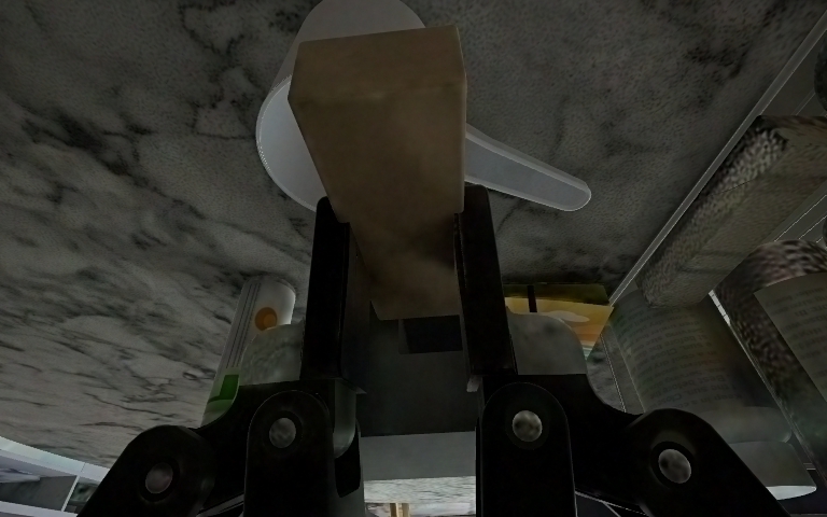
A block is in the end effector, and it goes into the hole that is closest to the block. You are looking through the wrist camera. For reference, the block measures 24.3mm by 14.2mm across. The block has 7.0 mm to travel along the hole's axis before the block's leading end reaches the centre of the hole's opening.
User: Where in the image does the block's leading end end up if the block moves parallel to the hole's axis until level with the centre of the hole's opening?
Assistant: (420, 308)
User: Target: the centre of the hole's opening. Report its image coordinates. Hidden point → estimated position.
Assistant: (440, 328)
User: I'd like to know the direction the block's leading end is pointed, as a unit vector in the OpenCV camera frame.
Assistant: [0.09, 0.53, 0.84]
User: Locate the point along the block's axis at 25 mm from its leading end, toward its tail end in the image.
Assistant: (410, 251)
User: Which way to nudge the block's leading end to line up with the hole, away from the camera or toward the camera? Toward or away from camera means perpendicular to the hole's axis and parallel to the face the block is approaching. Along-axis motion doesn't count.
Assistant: Toward
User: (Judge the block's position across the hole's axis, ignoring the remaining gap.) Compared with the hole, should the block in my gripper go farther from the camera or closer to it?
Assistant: It should go closer to the camera.
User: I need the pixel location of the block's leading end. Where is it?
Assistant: (418, 296)
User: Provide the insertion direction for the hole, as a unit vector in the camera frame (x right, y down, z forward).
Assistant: [0.11, 0.63, 0.77]
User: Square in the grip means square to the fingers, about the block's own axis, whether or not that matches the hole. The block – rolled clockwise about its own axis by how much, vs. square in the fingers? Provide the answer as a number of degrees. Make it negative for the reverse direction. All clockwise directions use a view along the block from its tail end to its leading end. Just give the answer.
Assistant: -1
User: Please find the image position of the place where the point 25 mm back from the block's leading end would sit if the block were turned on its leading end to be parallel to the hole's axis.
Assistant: (409, 241)
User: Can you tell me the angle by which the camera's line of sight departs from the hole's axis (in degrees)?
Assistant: 29 degrees
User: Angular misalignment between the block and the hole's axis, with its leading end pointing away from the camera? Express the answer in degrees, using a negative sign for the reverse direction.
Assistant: 7
